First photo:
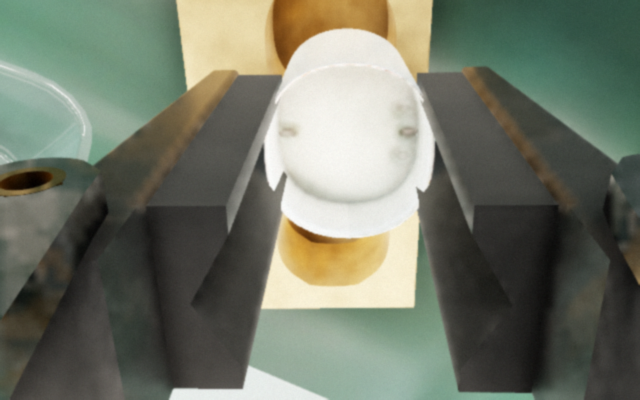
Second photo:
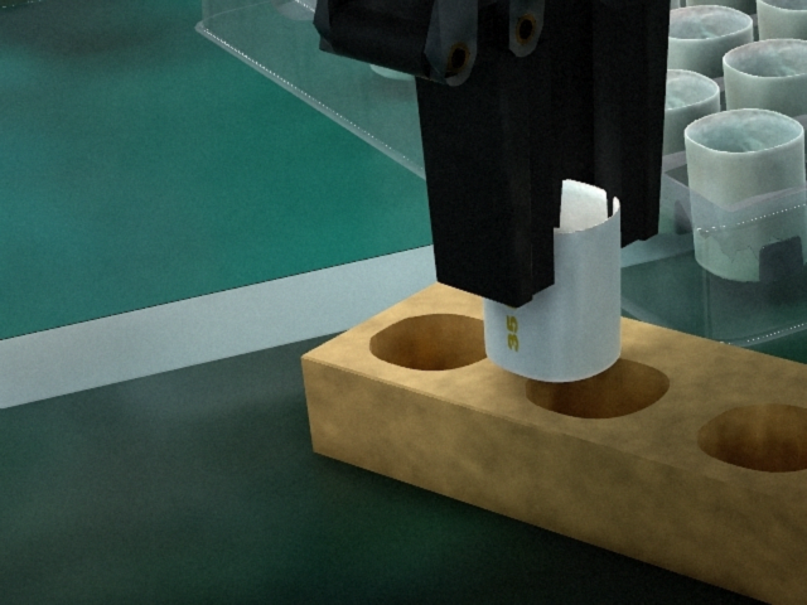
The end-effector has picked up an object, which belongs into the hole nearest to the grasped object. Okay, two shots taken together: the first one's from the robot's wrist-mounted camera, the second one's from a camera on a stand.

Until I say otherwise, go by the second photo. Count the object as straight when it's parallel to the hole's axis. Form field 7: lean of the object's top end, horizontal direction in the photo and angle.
Right, 3°

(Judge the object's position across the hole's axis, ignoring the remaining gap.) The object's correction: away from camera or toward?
Toward the camera.

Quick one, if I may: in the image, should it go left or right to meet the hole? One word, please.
right

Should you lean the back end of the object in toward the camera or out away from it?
away
